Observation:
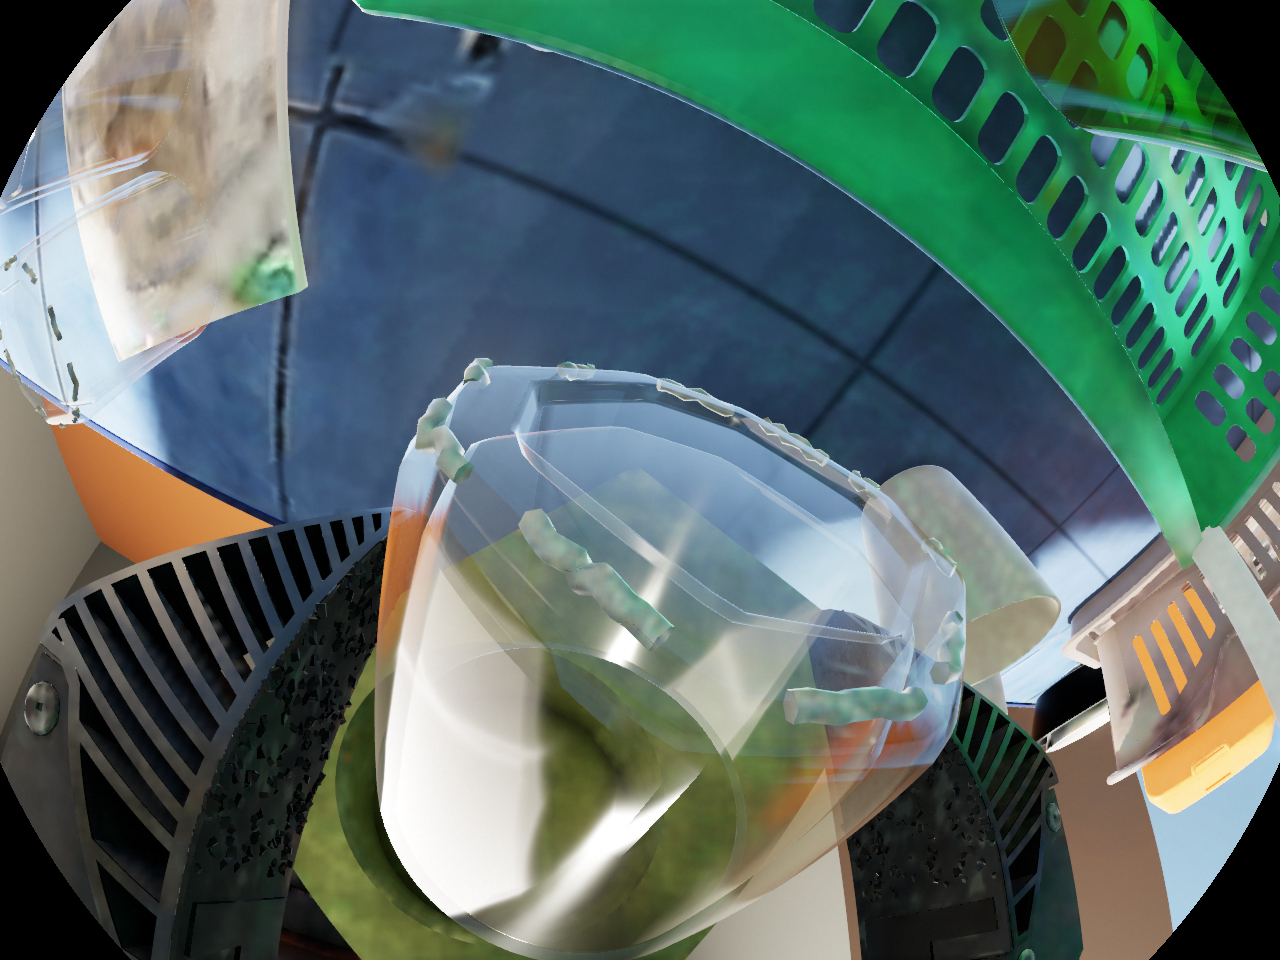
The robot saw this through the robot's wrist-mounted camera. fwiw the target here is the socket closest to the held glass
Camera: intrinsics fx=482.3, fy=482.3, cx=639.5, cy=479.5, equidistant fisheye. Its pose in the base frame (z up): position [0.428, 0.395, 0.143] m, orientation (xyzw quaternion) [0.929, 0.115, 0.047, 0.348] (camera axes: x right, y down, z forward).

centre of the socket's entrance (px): [499, 785]
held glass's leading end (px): [574, 779]
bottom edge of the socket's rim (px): [483, 945]
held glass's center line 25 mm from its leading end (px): [615, 712]
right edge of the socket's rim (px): [664, 800]
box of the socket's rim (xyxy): [336, 642, 663, 947]
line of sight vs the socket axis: 11°
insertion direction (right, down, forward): [-0.25, 0.73, 0.64]
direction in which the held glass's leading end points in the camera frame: [-0.34, 0.85, 0.41]
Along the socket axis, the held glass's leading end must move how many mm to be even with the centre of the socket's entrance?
Hard to tell from nearly end-on: about 16 to 29 mm. A look from the side would settle it.
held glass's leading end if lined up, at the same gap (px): [499, 767]
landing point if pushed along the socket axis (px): [564, 795]
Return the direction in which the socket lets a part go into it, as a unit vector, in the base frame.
[0.00, -1.00, 0.00]
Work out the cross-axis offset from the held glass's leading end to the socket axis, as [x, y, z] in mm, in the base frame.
[-14.6, 0.0, -0.5]
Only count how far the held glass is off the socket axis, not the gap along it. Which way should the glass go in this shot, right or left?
It should go left.
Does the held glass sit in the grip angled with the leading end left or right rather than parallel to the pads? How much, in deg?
0°
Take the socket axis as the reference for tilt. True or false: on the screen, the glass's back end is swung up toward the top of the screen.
True
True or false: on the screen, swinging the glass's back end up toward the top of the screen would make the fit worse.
True
